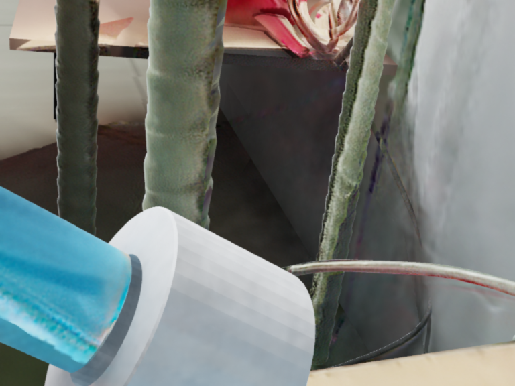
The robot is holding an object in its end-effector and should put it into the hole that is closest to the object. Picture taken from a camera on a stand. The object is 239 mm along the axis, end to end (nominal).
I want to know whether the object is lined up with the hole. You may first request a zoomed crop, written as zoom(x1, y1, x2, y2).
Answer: zoom(0, 166, 220, 386)
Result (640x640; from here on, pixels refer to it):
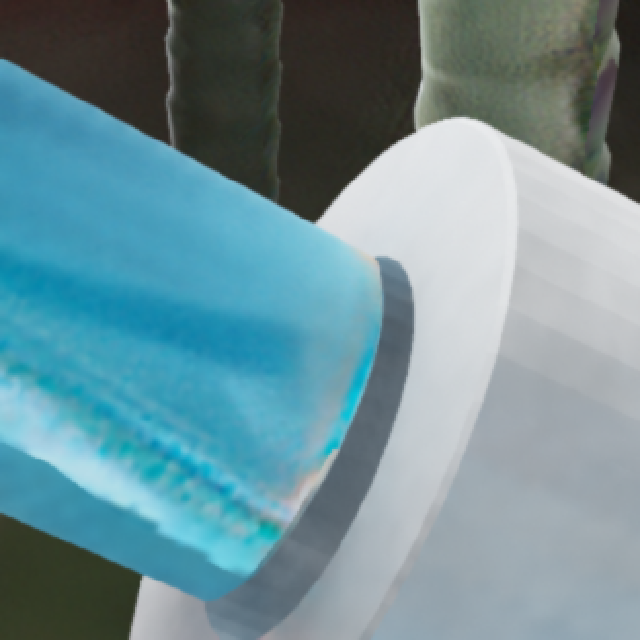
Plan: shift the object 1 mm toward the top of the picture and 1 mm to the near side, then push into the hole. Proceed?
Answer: Not yet. That move goes the wrong way. Swing the object's tail end 3 deg to the near side, pivoting on its leading end. Shift the object 1 mm toward the bottom of the picture and 1 mm to the near side. Then slide it straight in.
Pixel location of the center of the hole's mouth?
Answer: (305, 444)
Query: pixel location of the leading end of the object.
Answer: (296, 426)
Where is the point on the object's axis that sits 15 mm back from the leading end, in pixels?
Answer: (157, 360)
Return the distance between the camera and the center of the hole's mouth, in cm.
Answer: 23.3 cm
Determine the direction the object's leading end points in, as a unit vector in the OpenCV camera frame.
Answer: [0.80, 0.47, 0.37]
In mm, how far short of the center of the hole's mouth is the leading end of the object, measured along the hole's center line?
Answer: 1 mm
